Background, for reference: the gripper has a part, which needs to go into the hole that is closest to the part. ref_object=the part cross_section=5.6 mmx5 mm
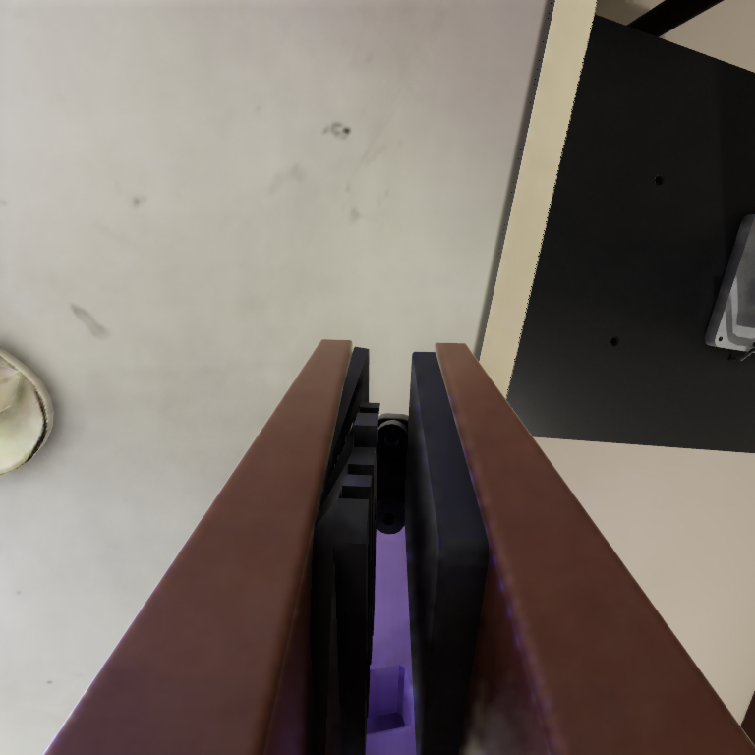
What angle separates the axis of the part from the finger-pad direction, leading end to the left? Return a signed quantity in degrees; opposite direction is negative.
0
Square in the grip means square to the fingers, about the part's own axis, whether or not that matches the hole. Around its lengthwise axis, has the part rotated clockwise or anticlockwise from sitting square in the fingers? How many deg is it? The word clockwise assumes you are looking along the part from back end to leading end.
Clockwise, 5 deg
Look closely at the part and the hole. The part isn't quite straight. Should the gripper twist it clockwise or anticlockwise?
anticlockwise
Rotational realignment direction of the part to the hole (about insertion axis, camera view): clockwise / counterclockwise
counterclockwise
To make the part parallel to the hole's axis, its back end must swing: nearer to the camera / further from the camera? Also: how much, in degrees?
Nearer, 3 deg
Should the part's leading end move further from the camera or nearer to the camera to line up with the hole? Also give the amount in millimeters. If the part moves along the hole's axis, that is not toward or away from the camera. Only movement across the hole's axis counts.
Nearer, 3.5 mm
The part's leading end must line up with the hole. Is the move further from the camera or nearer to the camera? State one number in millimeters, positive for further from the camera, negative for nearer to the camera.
-3.5
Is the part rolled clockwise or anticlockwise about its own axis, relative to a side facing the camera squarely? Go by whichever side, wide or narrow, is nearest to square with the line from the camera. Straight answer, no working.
Clockwise
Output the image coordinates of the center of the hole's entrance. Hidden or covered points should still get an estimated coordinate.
(379, 697)
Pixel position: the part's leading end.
(389, 526)
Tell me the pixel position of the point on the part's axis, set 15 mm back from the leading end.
(393, 432)
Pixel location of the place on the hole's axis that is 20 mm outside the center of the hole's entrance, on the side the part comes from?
(383, 590)
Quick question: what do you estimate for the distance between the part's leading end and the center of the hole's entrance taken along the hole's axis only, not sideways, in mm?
28.5 mm
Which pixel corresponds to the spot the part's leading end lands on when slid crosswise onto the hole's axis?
(385, 540)
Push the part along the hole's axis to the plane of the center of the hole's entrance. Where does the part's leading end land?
(383, 678)
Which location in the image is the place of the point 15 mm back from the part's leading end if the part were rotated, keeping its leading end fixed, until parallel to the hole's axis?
(393, 433)
